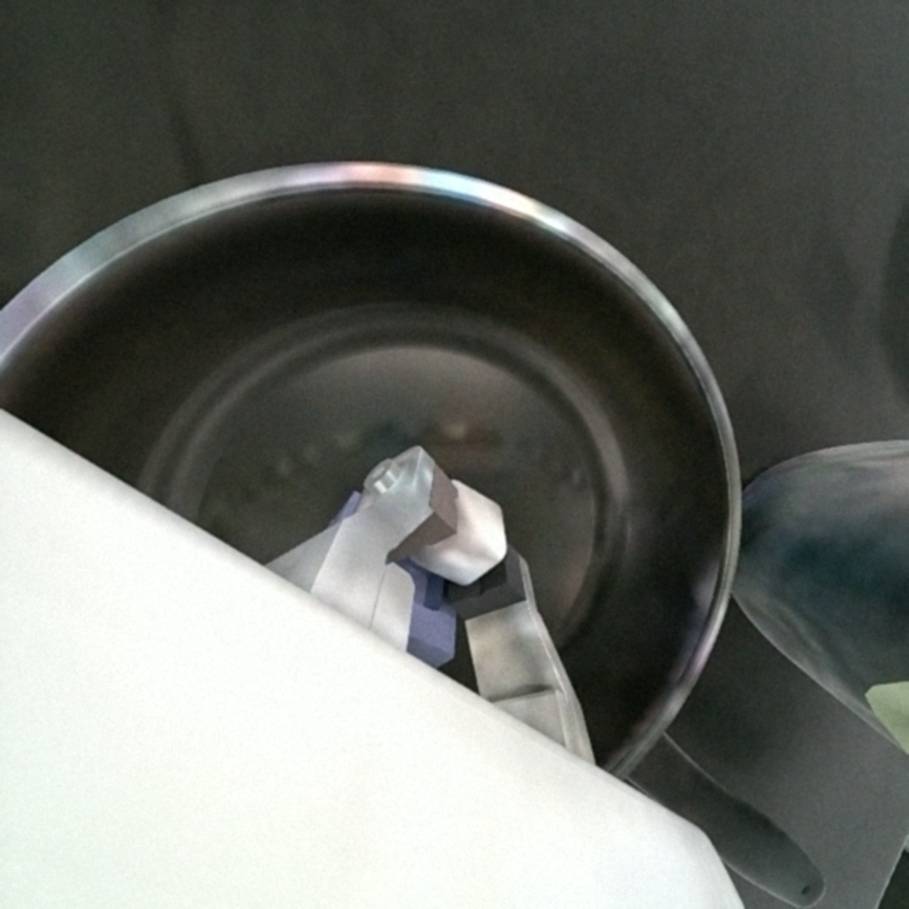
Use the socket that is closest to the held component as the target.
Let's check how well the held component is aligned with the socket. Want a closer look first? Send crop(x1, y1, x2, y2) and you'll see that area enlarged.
crop(340, 490, 510, 660)
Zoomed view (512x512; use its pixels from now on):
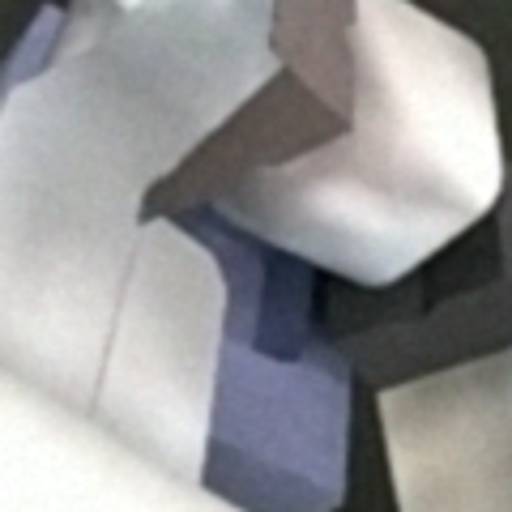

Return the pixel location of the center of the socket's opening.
[234, 244]

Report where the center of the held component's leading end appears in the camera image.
[296, 179]

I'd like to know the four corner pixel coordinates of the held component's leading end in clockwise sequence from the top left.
[226, 69], [375, 146], [373, 300], [196, 220]

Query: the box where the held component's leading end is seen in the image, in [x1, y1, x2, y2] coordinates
[196, 69, 375, 300]

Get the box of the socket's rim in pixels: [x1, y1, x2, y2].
[125, 130, 320, 373]

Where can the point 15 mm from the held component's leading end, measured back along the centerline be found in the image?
[397, 87]

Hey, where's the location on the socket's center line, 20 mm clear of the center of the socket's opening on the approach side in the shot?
[353, 132]

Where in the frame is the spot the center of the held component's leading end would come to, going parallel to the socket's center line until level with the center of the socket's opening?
[219, 252]

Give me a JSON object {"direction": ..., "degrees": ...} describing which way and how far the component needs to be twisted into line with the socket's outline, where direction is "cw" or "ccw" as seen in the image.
{"direction": "cw", "degrees": 3}

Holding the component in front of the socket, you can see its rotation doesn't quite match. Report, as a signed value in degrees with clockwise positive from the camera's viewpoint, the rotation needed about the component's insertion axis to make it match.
+3 degrees

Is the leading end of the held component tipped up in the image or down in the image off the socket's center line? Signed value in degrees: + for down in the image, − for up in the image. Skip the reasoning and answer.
-1

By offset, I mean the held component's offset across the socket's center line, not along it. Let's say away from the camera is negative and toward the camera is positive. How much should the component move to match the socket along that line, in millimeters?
-2.2 mm

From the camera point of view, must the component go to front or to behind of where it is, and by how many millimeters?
To behind, 2.2 mm

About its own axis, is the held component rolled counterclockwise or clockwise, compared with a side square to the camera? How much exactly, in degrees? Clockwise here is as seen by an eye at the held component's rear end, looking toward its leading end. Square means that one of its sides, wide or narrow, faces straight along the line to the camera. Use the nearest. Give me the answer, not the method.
counterclockwise, 33 degrees

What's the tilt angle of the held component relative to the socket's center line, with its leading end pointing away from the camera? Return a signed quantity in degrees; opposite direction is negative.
2
